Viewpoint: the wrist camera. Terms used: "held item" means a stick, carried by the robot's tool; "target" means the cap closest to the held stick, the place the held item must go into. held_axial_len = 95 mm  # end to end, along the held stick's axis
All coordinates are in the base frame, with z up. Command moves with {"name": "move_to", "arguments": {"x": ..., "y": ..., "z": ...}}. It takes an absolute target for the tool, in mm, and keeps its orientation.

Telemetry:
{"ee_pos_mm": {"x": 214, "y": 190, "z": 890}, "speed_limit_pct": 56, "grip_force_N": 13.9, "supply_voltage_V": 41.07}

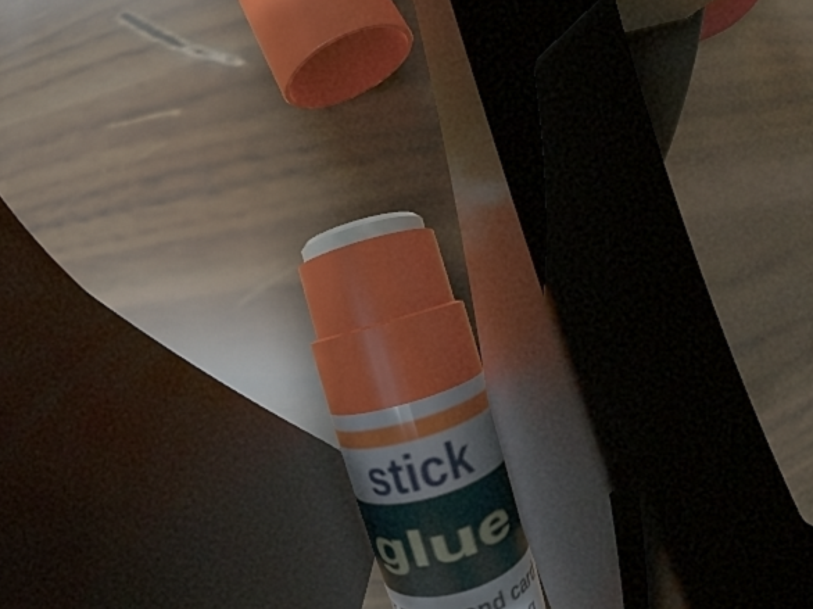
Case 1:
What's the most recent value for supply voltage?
41.07 V
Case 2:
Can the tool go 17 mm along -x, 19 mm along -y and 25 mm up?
{"name": "move_to", "arguments": {"x": 197, "y": 171, "z": 915}}
